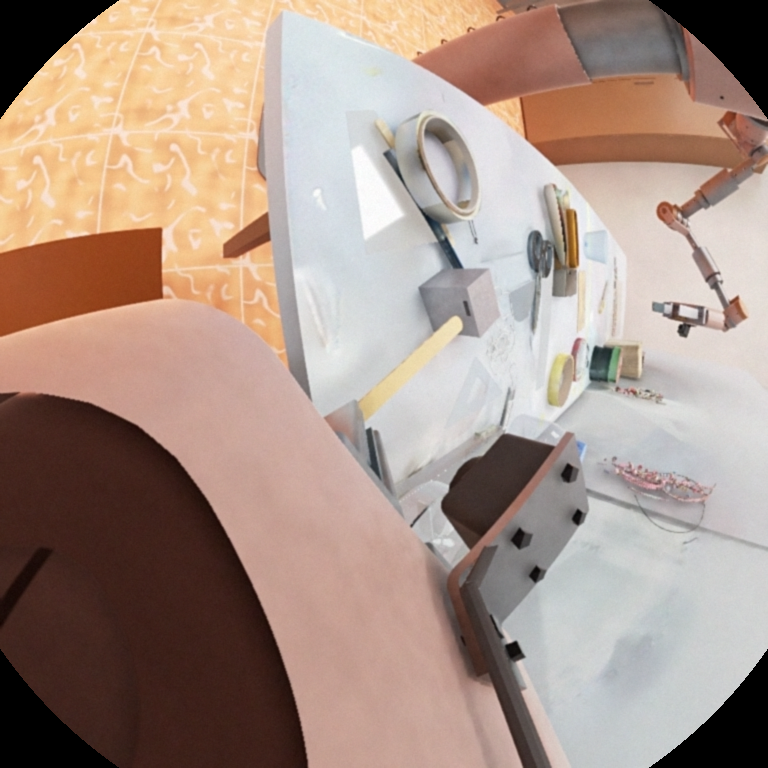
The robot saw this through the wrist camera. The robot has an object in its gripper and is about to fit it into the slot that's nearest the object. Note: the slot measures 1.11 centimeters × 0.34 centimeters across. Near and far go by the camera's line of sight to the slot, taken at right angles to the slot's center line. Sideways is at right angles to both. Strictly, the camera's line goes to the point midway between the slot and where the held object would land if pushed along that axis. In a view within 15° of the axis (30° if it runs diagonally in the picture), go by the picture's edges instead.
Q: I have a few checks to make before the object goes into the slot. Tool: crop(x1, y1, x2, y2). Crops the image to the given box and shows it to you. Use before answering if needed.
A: crop(410, 260, 510, 360)
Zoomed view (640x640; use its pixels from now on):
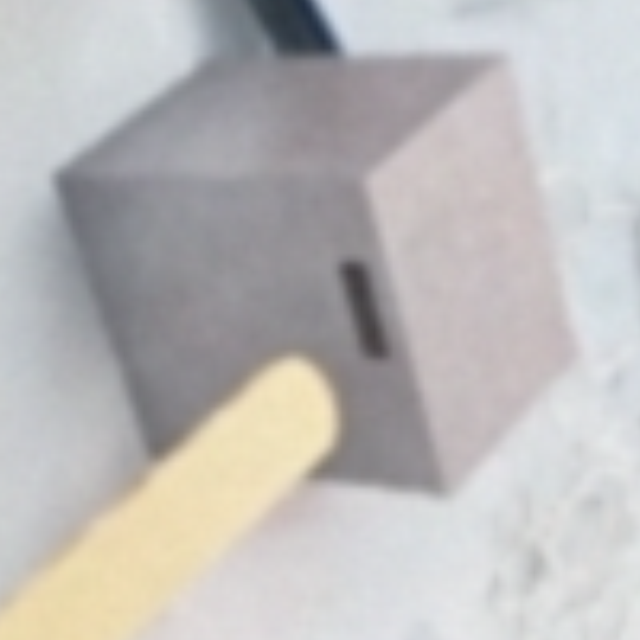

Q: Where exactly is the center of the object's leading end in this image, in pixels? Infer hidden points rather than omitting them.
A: (319, 388)

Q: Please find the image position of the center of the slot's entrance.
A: (364, 310)

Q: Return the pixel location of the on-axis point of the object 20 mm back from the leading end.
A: (197, 502)

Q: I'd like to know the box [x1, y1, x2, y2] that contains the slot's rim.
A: [336, 260, 391, 359]

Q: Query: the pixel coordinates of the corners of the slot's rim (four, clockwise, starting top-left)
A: (336, 260), (365, 262), (391, 359), (363, 357)

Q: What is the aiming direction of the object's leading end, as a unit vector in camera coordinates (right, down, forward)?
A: [0.67, -0.61, 0.42]

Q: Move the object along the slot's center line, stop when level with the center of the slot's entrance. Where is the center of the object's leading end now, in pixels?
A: (393, 315)

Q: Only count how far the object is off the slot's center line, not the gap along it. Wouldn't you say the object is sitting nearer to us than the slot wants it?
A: Yes

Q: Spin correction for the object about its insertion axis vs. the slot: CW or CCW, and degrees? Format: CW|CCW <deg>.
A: CW 13.6

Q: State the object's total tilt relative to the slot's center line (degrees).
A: 1.2
